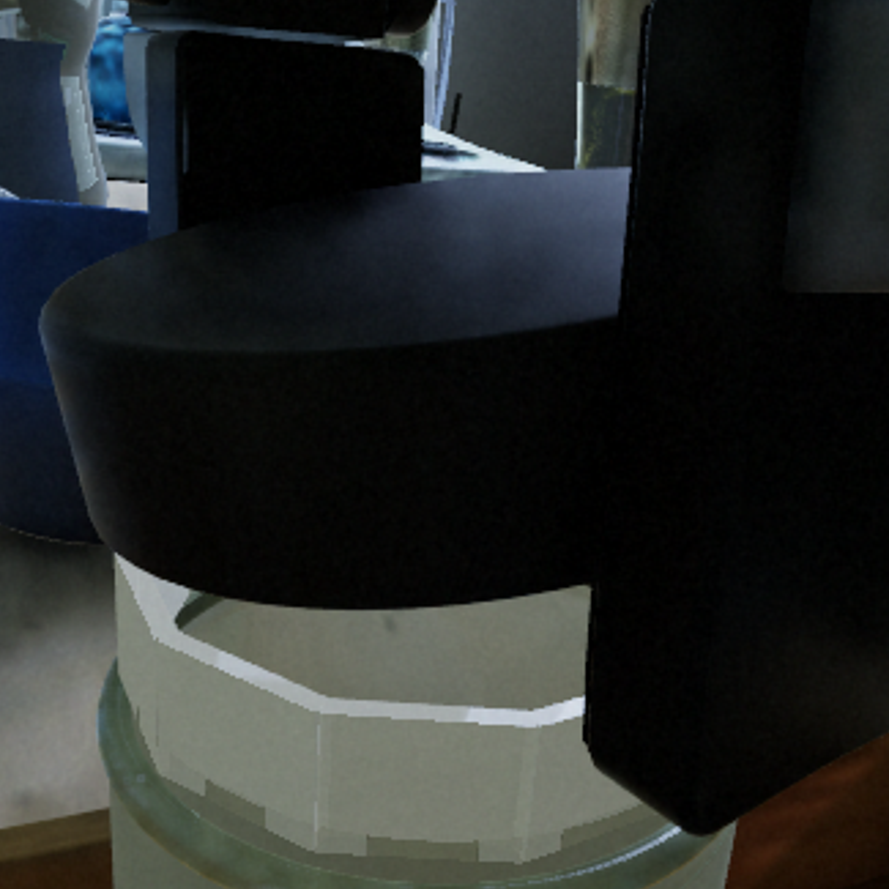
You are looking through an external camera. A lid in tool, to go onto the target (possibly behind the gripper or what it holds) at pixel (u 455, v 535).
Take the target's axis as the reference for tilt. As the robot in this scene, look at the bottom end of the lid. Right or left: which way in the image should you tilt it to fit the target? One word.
left

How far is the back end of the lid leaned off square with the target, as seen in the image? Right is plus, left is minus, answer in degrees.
-12°

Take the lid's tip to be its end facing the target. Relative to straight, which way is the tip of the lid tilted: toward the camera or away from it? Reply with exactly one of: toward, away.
away

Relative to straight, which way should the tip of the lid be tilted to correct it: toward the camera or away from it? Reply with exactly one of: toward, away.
toward

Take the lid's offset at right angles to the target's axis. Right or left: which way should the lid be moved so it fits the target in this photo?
left
